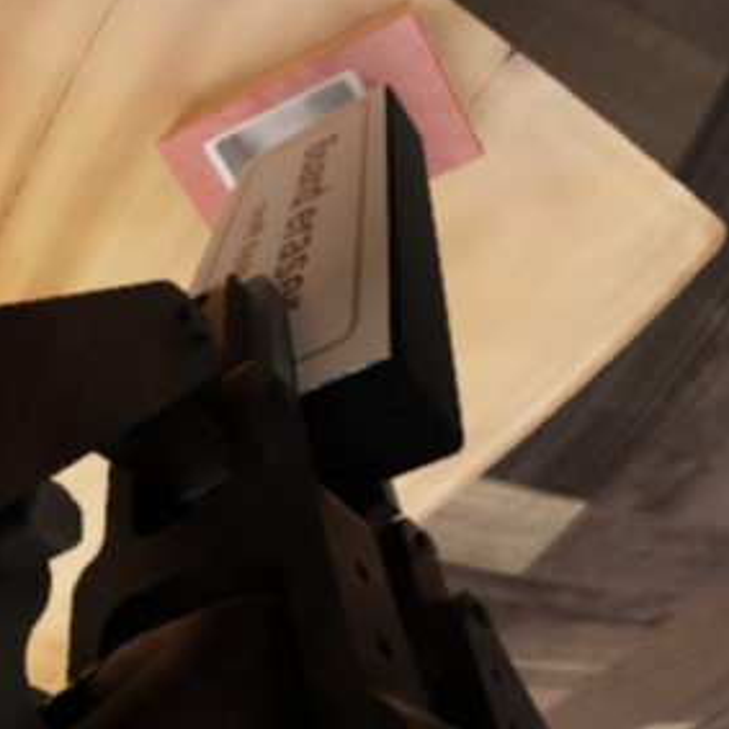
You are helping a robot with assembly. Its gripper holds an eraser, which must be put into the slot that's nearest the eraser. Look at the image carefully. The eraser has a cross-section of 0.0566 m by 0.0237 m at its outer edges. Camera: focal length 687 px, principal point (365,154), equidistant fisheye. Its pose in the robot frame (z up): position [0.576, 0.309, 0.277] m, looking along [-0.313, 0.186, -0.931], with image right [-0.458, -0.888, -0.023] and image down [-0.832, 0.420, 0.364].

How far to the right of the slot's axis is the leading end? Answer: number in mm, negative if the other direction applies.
14.4
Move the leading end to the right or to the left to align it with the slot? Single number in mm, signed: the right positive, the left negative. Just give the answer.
-14.4
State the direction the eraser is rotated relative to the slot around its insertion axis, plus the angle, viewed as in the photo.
counterclockwise, 4°
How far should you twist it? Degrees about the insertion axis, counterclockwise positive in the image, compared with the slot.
-4
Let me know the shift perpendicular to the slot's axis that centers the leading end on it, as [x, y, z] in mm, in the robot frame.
[1.5, 18.4, 0.0]
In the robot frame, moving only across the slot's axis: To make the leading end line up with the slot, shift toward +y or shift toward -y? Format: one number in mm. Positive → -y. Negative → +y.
-18.4
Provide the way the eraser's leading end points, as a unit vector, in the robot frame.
[0.02, -0.01, -1.00]
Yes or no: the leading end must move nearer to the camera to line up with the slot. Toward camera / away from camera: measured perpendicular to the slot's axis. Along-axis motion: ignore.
no
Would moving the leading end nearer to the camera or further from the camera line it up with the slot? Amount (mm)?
further, 11.6 mm
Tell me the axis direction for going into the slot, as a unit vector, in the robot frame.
[0.00, 0.00, -1.00]
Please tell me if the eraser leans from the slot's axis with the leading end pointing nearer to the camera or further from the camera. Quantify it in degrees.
nearer, 1 degree
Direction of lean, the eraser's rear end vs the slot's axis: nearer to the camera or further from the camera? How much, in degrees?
further, 1 degree
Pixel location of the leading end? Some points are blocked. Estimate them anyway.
(331,150)
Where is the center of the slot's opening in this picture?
(292,139)
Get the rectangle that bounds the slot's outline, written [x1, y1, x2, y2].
[212, 77, 375, 196]
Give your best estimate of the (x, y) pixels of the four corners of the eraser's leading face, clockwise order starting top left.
(242,162), (387,79), (423,139), (281,216)
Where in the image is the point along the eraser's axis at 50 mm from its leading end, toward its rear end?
(319,222)
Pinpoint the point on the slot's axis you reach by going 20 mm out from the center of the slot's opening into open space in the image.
(285,158)
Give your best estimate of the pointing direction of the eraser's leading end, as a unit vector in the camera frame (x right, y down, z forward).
[0.02, -0.38, 0.92]
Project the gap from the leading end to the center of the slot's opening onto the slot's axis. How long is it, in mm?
Can't tell exactly from this far: about 12 to 39 mm. A closer look would settle it.
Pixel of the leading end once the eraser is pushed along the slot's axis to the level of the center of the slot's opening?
(337,121)
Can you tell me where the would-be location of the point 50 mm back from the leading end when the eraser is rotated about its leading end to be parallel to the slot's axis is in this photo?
(318,219)
